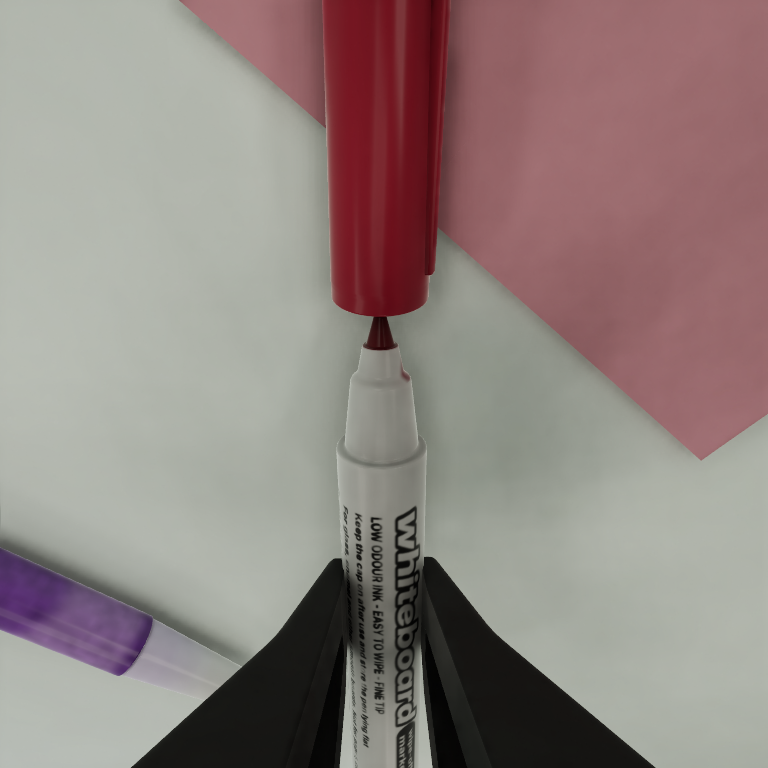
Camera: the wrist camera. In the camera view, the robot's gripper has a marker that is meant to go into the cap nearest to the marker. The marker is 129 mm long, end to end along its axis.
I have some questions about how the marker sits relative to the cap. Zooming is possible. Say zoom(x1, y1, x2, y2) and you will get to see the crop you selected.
zoom(280, 210, 520, 450)
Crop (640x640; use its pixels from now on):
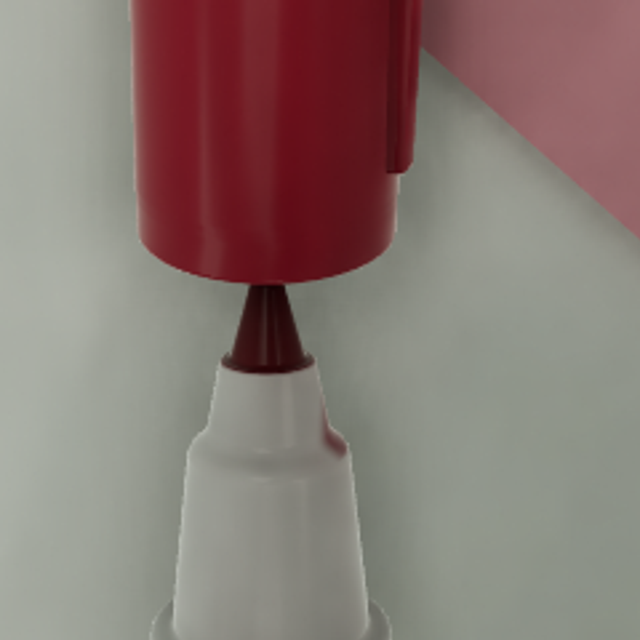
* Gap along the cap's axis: 2 mm
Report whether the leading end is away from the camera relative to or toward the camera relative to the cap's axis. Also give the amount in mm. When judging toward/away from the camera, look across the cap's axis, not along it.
0 mm
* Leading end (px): (266, 263)
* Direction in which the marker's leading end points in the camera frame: [-0.01, -0.93, -0.38]
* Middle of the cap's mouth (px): (266, 230)
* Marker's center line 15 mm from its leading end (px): (268, 489)
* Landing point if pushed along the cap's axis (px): (266, 230)
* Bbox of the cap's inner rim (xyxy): [152, 187, 379, 279]
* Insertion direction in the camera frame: [0.01, -0.84, -0.55]
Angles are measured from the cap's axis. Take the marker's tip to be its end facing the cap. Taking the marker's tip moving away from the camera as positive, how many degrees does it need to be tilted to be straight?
-11°
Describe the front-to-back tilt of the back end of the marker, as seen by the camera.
Leaning toward the camera
